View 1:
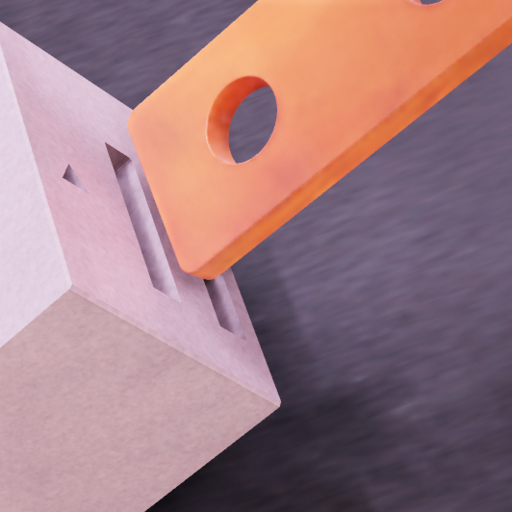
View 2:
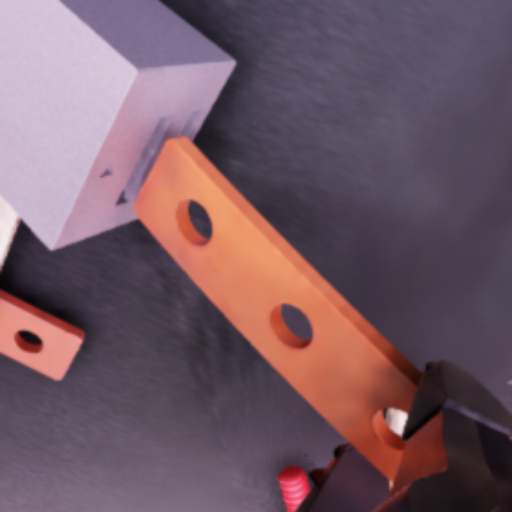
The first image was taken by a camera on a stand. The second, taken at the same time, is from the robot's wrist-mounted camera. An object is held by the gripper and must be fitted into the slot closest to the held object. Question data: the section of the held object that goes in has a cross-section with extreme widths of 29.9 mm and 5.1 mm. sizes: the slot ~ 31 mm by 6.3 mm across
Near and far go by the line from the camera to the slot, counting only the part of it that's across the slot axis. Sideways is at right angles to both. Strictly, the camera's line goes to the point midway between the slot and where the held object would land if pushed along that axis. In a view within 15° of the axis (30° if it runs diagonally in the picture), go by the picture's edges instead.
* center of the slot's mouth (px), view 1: (142, 220)
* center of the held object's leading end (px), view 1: (164, 201)
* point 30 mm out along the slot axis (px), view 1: (293, 91)
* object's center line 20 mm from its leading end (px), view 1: (261, 120)
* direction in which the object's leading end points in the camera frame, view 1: [-0.69, 0.54, 0.48]
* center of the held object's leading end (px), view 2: (155, 171)
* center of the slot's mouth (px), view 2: (143, 161)
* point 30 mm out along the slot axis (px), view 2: (224, 233)
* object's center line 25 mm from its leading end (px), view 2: (216, 239)
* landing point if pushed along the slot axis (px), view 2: (144, 161)
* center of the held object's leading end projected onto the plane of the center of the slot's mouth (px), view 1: (142, 220)

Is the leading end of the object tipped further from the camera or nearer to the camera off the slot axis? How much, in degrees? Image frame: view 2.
0.4° further

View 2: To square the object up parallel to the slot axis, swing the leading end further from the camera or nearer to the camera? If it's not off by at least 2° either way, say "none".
none

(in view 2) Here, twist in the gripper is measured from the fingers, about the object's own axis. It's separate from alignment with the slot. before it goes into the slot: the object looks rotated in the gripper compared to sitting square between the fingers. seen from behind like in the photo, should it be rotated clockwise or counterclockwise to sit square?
clockwise

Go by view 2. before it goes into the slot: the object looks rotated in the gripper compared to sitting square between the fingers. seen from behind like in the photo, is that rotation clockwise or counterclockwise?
counterclockwise

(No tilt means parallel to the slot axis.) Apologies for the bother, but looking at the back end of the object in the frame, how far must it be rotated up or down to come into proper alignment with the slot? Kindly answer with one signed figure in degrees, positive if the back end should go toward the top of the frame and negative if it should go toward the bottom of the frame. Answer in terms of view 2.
+6.0°

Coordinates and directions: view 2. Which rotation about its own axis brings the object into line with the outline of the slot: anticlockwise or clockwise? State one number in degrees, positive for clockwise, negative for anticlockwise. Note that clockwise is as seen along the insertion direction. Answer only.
+10.4

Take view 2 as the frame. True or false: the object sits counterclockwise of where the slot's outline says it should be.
True.
